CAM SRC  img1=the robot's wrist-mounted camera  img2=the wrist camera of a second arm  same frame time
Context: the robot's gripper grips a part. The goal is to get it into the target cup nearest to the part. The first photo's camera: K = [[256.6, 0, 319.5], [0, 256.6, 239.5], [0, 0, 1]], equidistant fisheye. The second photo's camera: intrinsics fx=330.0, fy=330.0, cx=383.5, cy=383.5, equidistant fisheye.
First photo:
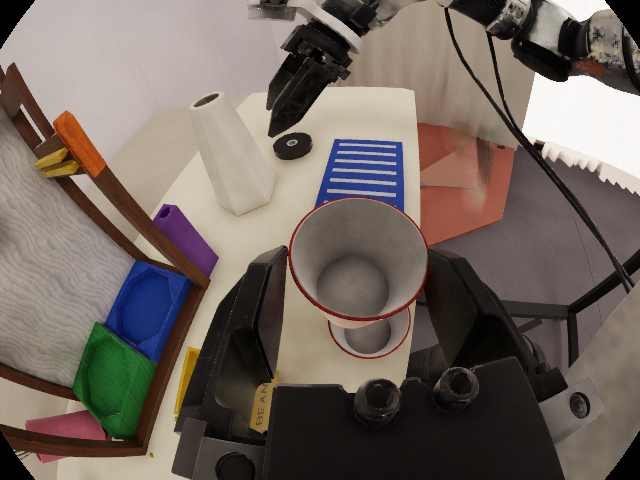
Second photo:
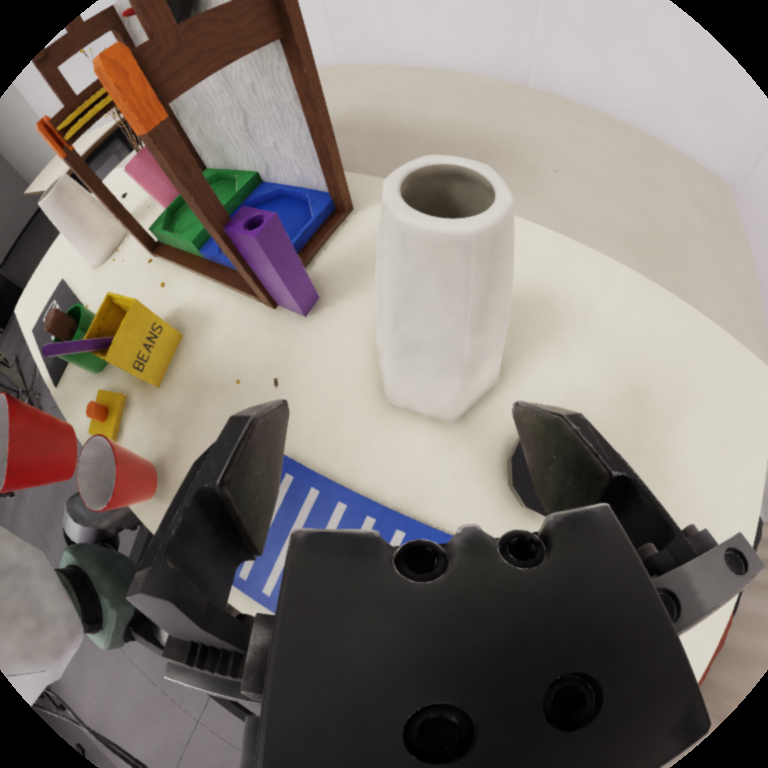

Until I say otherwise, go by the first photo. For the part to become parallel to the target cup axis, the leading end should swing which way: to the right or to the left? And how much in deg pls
6° right
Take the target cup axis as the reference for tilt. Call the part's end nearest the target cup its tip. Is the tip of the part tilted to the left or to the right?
The tip is tilted to the left.
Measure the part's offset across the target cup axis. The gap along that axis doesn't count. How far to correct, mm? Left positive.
-11.0 mm
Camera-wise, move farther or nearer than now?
Nearer
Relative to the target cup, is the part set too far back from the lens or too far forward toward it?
Too far back from the lens, 2.5 mm.
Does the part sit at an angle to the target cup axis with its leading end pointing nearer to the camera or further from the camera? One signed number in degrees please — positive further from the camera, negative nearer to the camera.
1
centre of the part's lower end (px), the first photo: (351, 297)
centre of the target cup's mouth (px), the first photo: (369, 317)
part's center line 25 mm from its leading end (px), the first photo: (355, 278)
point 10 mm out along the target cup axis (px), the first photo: (370, 313)
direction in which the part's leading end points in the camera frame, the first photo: [0.03, 0.55, 0.84]
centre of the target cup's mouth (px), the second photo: (94, 472)
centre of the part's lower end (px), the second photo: (66, 451)
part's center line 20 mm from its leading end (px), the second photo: (39, 448)
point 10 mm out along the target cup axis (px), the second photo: (83, 470)
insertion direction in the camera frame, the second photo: [0.11, 0.31, 0.94]
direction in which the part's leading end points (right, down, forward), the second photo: [0.16, 0.22, 0.96]
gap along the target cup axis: 2.99 cm
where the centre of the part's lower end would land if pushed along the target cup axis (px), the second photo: (100, 459)
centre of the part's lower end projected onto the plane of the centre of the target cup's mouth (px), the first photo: (352, 314)
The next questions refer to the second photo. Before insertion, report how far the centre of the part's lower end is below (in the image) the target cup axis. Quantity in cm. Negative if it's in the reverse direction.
-0.97
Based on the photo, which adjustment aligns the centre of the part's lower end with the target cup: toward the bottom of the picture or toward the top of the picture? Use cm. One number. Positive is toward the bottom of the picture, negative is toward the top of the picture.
0.97
